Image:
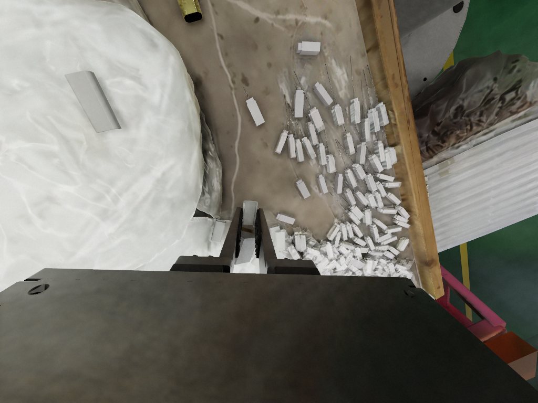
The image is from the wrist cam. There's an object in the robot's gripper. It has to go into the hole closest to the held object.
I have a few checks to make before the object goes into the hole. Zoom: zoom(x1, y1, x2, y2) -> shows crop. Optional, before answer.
zoom(190, 170, 290, 270)
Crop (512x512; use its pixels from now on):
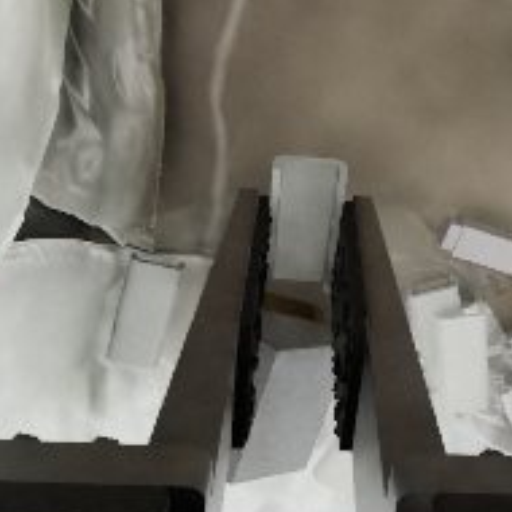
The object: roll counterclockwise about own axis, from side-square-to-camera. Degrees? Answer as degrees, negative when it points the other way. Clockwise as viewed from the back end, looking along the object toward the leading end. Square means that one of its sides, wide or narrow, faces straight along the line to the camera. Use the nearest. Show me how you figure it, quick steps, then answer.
Across its leading end, its midline runs from [264, 280] to [331, 285]
Square to the camera, that would run from [264, 279] to [331, 285]
So it's rolled about 2° counterclockwise
So: 2
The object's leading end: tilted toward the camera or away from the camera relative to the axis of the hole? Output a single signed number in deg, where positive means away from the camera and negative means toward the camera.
17
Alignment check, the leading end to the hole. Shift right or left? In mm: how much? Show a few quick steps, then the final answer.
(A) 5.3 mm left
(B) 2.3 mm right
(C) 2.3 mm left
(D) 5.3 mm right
Leading end at [297, 282], hole at [279, 304]
Gap along the axis ≈ 4.7 mm
Pushed straight in, it lands at [291, 301]
Its miss has a component of 10.7 px right
Scale that way ≈ 4.69 px/mm
Offset = 10.7 / 4.69 = 2.3 mm
So: C
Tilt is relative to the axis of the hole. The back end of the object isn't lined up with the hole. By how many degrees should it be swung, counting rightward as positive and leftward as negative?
+10°
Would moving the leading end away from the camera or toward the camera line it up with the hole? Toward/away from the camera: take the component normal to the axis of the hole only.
toward
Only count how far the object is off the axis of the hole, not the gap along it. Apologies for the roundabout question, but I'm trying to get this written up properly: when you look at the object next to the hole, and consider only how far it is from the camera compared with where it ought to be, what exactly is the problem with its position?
It's too far from the camera
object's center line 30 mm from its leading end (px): [309, 170]
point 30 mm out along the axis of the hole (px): [321, 179]
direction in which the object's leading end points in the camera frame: [-0.15, 0.81, 0.57]
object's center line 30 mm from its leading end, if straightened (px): [341, 157]
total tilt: 19 degrees
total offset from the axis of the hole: 3.6 mm
